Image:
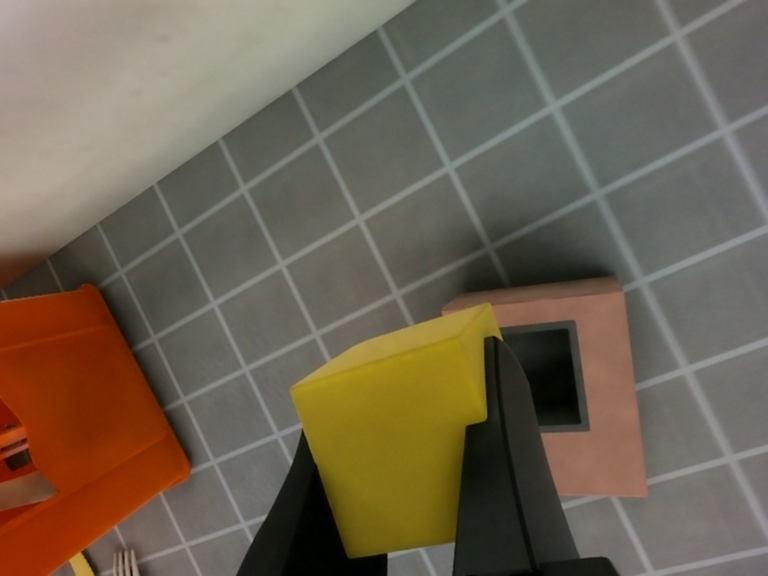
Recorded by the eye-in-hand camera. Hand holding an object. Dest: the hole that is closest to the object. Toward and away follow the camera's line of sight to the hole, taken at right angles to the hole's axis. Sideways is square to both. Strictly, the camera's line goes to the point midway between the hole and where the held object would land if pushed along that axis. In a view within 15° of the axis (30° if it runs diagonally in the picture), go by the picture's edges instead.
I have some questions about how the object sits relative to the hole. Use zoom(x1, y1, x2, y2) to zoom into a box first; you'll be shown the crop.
zoom(290, 140, 650, 500)
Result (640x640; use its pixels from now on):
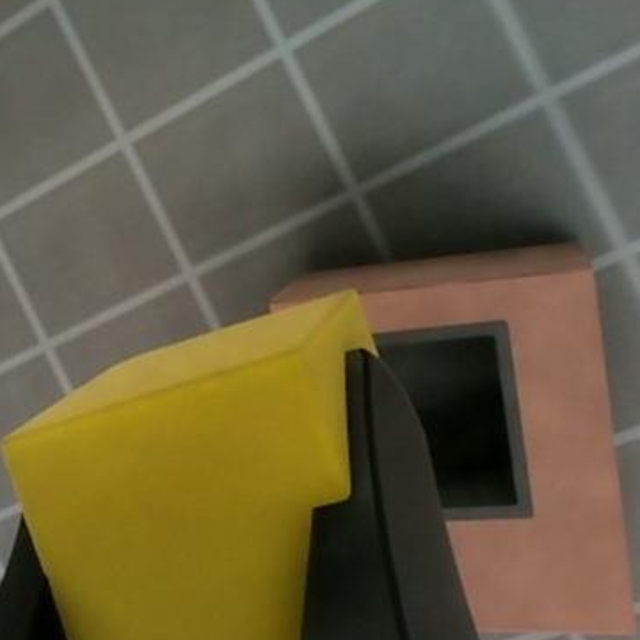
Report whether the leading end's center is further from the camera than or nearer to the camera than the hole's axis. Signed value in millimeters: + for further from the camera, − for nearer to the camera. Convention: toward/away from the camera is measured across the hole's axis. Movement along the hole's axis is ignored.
-14.2
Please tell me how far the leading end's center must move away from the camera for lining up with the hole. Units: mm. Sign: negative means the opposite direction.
14.2
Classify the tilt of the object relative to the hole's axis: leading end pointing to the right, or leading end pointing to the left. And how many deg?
Right, 1 degree
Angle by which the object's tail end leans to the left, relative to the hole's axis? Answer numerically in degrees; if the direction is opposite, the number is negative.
1
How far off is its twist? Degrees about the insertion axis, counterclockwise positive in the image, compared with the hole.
+11
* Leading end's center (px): (274, 448)
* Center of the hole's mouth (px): (415, 427)
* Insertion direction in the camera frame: [0.34, -0.15, 0.93]
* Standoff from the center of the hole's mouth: 75.3 mm
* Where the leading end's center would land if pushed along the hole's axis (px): (360, 327)
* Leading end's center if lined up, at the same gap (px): (360, 604)
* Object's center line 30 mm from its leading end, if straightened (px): (206, 544)
